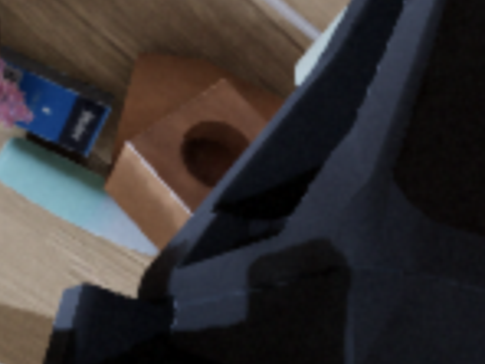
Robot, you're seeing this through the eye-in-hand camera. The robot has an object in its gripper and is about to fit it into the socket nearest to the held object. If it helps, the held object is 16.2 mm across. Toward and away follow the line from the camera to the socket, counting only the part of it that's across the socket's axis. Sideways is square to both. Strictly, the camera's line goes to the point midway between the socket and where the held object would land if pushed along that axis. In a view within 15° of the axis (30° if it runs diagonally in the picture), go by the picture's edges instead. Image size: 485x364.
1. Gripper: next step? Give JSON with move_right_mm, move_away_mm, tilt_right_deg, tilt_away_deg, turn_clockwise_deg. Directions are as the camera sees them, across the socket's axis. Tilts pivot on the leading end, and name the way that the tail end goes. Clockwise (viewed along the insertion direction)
{"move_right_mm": -10.9, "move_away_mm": 12.8, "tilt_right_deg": -3, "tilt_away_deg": -7, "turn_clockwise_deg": 0}
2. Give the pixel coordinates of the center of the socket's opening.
(219, 155)
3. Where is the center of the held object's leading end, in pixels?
(328, 88)
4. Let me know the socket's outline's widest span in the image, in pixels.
81
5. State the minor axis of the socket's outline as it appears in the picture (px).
65
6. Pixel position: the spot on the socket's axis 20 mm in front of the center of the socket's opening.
(245, 118)
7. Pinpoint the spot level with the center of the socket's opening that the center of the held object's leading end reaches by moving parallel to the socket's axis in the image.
(229, 212)
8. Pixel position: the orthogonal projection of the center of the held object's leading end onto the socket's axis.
(312, 22)
